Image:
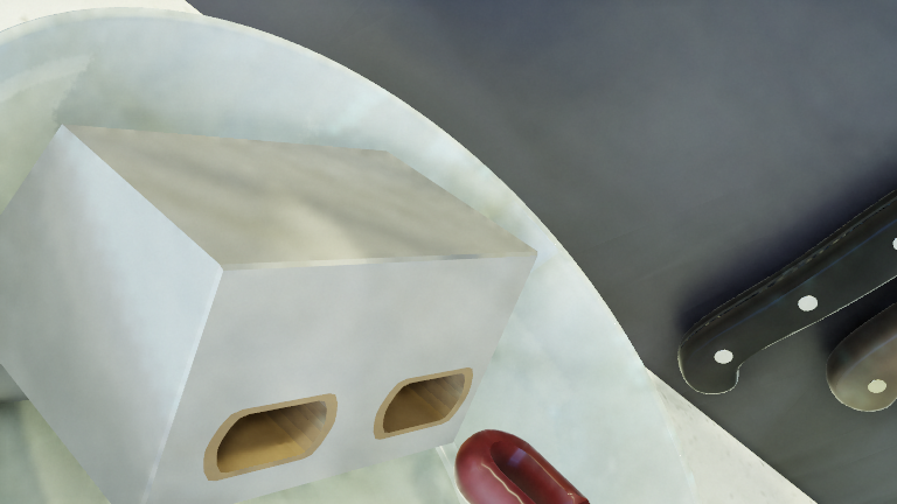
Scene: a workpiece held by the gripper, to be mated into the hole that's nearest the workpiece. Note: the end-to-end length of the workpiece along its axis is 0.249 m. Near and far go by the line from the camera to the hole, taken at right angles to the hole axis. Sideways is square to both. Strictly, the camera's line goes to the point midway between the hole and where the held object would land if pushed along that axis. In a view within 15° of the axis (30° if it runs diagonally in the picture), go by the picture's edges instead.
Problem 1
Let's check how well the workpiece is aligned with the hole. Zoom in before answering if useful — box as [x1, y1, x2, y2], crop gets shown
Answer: [340, 320, 520, 500]
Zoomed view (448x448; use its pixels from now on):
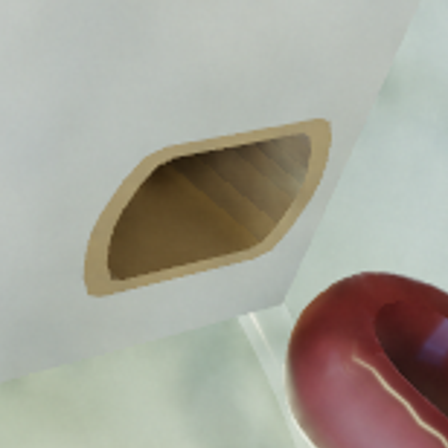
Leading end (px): [317, 299]
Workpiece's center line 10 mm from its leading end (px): [409, 390]
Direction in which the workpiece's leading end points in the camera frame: [-0.68, -0.60, 0.42]
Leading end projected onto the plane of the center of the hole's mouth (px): [208, 207]
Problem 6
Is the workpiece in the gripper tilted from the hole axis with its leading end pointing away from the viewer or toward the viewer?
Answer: Toward
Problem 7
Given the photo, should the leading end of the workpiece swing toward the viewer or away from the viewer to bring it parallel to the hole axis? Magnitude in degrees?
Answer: 9° away
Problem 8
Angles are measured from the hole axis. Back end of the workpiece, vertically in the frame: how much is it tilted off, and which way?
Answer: 4°, down
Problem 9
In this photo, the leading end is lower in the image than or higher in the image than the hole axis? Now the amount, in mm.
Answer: 0 mm
